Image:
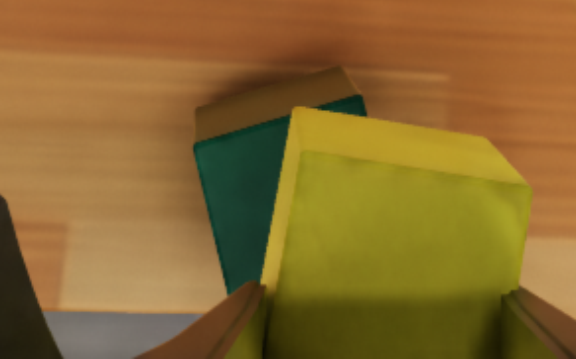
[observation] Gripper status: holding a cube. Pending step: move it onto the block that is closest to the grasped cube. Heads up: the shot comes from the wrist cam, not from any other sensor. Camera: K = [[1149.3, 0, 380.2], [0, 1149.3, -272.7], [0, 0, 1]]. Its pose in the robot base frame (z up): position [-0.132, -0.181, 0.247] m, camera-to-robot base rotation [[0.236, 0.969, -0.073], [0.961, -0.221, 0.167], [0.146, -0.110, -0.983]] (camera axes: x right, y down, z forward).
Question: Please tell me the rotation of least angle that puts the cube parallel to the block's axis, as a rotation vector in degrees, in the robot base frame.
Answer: [-2, 1, 0]
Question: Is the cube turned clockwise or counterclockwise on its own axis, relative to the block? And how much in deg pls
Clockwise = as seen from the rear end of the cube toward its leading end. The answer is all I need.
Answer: clockwise, 24.2°
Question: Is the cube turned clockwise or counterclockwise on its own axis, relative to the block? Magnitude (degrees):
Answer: clockwise, 24.2°
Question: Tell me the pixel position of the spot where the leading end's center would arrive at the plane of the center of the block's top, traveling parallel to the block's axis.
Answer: (354, 180)
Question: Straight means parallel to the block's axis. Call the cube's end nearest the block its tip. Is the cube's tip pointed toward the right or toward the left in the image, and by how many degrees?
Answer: Toward the right, 1.7°
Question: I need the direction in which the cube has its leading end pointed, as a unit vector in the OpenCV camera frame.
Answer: [-0.11, 0.13, 0.99]
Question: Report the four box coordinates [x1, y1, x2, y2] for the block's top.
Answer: [191, 93, 405, 323]
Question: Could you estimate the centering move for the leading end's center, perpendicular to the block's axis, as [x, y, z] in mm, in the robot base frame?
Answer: [1.5, -9.7, 0.0]
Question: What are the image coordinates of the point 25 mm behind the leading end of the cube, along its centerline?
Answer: (394, 283)
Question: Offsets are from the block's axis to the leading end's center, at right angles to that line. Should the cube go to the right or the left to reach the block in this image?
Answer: The left
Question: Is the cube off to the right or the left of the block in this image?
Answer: The right
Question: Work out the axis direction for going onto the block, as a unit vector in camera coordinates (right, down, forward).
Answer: [-0.15, 0.11, 0.98]
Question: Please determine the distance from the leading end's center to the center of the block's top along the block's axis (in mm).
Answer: 23 mm
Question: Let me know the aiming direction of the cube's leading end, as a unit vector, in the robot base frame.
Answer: [0.03, 0.03, -1.00]
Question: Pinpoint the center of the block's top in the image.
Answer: (299, 206)
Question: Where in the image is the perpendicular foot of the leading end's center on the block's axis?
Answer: (311, 254)
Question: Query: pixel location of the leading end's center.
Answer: (373, 224)
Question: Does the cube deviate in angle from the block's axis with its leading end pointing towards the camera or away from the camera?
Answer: away
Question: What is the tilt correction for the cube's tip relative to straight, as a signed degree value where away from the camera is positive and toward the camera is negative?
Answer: -1.6°
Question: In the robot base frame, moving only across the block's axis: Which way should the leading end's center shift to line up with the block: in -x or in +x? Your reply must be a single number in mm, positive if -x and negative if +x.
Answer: -1
